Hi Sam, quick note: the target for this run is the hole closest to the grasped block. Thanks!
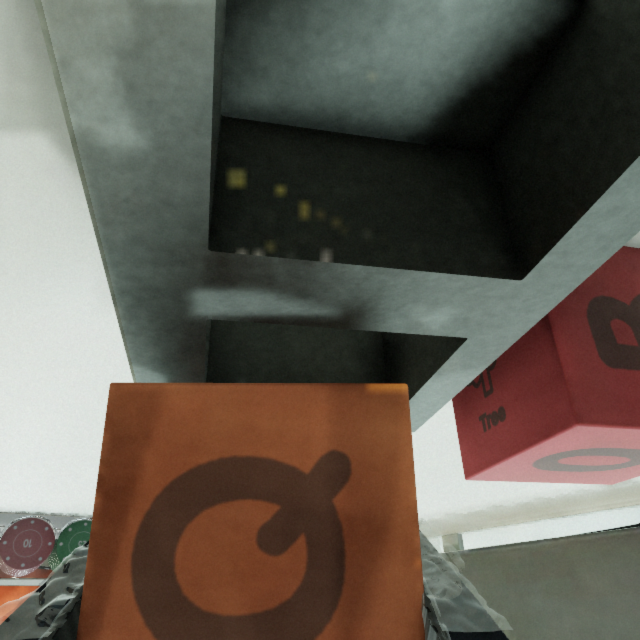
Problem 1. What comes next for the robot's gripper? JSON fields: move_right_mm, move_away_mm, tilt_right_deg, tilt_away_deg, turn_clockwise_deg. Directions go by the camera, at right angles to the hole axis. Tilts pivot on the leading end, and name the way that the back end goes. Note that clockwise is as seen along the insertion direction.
{"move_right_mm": 11.2, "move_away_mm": 7.5, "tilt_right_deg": 0, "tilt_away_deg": -8, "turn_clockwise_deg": 9}

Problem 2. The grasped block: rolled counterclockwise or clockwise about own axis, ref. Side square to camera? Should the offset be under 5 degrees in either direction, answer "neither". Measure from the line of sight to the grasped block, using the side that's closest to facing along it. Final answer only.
neither

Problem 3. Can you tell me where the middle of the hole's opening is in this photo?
(317,380)

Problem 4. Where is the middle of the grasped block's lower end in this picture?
(267,411)

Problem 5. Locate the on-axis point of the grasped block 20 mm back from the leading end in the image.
(265,512)

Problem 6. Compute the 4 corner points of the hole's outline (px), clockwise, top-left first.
(206,319), (468,338), (390,420), (203,412)

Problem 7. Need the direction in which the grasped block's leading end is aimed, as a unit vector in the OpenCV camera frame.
[-0.02, -0.93, 0.37]

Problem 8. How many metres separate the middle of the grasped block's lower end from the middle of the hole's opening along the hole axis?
0.010 m

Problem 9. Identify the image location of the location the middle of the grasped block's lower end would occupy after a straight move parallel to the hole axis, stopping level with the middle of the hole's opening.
(268,367)
